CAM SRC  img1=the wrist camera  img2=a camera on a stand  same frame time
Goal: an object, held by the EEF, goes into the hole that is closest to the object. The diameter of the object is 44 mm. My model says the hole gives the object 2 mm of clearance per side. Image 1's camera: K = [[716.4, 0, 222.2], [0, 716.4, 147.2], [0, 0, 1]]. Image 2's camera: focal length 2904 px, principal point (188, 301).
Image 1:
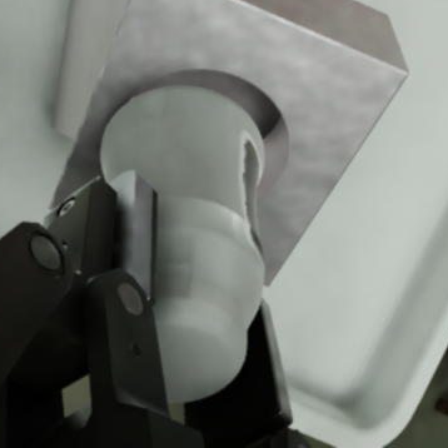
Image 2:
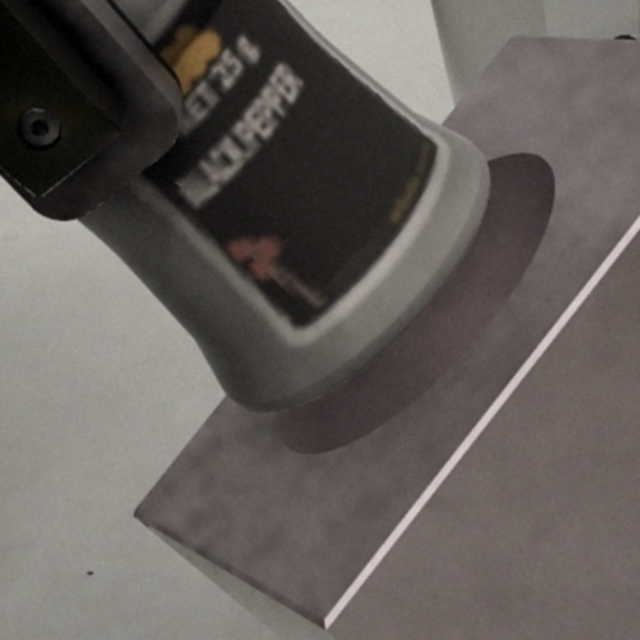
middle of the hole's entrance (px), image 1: (202, 146)
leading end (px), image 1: (182, 155)
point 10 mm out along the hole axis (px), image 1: (200, 166)
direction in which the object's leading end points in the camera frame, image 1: [-0.02, -0.55, 0.83]
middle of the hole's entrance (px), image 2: (412, 301)
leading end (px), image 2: (359, 279)
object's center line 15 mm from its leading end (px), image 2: (278, 202)
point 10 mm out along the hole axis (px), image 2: (355, 250)
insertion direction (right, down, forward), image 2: [0.72, 0.62, 0.30]
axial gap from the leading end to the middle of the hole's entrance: 5.5 mm
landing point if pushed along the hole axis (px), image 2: (390, 306)
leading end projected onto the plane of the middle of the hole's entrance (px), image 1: (184, 144)

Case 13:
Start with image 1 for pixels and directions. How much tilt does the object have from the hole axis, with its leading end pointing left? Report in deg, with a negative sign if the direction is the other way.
3.7
